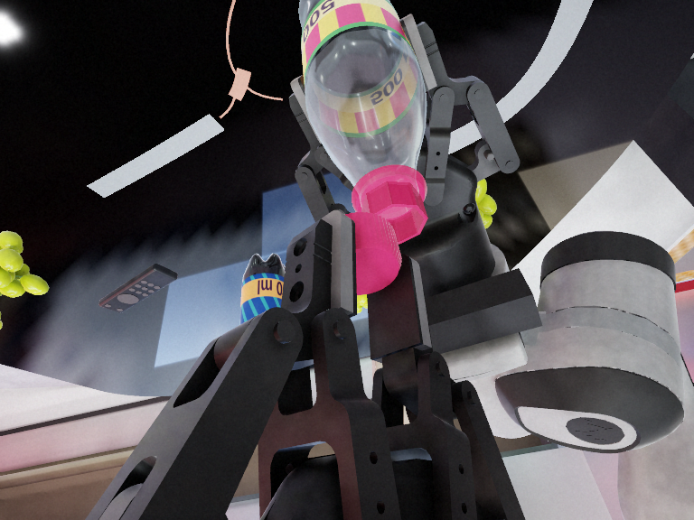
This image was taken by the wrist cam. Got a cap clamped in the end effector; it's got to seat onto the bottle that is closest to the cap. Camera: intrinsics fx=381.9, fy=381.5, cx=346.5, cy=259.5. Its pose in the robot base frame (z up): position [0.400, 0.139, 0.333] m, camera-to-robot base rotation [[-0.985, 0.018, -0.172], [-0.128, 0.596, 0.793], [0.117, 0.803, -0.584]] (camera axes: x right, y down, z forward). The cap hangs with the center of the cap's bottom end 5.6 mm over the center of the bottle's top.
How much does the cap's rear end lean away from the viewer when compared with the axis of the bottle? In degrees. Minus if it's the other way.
-4

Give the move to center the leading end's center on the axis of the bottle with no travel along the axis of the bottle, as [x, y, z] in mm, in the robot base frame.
[-16.7, -2.8, 0.0]

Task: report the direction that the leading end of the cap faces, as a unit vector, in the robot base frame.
[-0.01, 0.07, -1.00]

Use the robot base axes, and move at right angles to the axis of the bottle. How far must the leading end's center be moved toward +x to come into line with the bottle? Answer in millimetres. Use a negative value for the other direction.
-17

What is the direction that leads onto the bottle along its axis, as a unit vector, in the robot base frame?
[0.00, 0.00, -1.00]

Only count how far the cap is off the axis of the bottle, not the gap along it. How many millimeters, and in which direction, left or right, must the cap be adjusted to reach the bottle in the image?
17 mm, right

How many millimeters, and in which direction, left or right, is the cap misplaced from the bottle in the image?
17 mm, left

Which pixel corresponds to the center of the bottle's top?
(396, 225)

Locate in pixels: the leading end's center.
(356, 241)

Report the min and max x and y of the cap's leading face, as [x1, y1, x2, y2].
[316, 211, 394, 266]

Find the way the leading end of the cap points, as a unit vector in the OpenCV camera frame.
[-0.11, -0.76, 0.64]

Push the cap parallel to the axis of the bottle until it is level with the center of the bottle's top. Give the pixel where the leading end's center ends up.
(354, 230)

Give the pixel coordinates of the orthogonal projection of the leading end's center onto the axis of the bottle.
(399, 236)
